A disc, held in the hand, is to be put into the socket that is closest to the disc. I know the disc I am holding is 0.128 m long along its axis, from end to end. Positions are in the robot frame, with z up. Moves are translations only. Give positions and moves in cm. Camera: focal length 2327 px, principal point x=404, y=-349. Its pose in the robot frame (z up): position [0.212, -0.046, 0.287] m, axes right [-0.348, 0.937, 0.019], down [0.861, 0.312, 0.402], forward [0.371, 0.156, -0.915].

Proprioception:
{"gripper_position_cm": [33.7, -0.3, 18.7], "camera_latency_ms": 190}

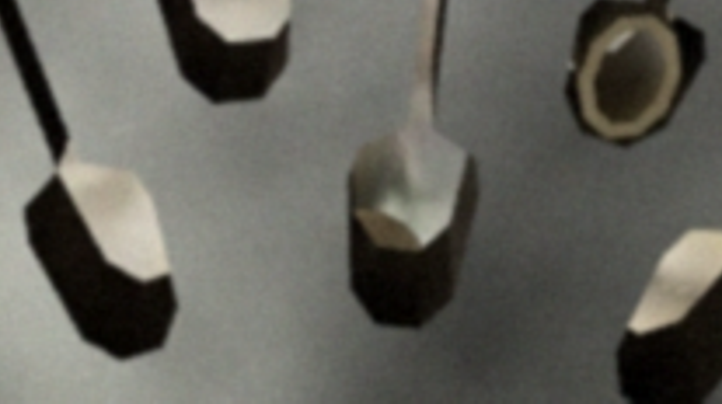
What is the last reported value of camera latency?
190 ms
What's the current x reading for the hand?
33.7 cm
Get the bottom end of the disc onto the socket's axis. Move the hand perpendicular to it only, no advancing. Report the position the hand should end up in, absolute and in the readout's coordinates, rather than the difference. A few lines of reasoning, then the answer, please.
Now at [33.7, -0.3, 18.7]
Move by [-0.3, -0.9, 0.0]
x: 33.7 - 0.3 = 33.4
y: -0.3 - 0.9 = -1.2
z: 18.7 + 0.0 = 18.7
Answer: [33.4, -1.2, 18.7]
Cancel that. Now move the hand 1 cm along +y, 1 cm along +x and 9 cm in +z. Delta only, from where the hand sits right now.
[1.0, 1.0, 9.0]
